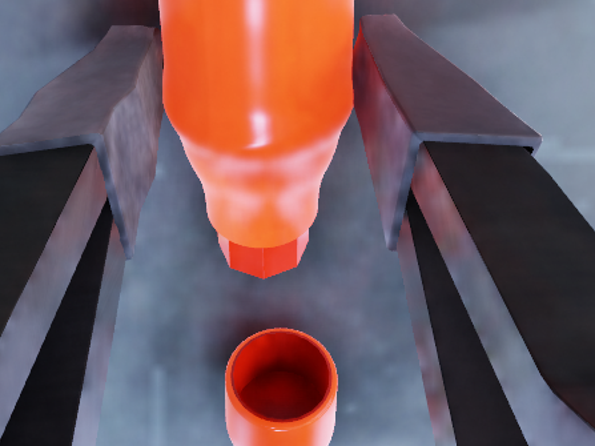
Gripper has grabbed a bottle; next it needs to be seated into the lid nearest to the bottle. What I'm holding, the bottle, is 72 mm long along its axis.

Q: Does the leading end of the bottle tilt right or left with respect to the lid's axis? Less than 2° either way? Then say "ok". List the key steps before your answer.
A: Leading end at (263, 240)
30 mm back along its center line: (260, 105)
If it were straight, that would be at (265, 94)
The difference has a component of 4.5 px left
At about 6.33 px/mm, that's 4.5 / 6.33 = 0.7 mm
Its rear end leans asin(0.7 / 30) = 1° that way, so its leading end points right
=> ok

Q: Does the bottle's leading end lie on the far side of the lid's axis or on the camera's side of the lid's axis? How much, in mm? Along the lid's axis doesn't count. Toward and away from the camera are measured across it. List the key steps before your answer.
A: Leading end at (263, 240), lid at (281, 373)
Gap along the axis ≈ 23.9 mm
Pushed straight in, it lands at (262, 339)
Its miss has a component of 34.0 px away from the camera
Scale that way ≈ 4.75 px/mm
Offset = 34.0 / 4.75 = 7.2 mm
=> 7.2 mm to the far side

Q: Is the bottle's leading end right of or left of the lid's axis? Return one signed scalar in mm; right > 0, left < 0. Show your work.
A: Leading end at (263, 240), lid at (281, 373)
Gap along the axis ≈ 23.9 mm
Pushed straight in, it lands at (262, 339)
Its miss has a component of 19.4 px left
Scale that way ≈ 5.4 px/mm
Offset = 19.4 / 5.4 = 3.6 mm
=> -3.6

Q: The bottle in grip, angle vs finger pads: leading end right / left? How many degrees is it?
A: 1° left

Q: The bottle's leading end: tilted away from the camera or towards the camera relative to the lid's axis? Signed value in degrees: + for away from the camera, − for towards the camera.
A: 6
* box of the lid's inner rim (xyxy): [234, 333, 329, 419]
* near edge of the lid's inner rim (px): (281, 420)
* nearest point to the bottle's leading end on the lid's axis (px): (283, 272)
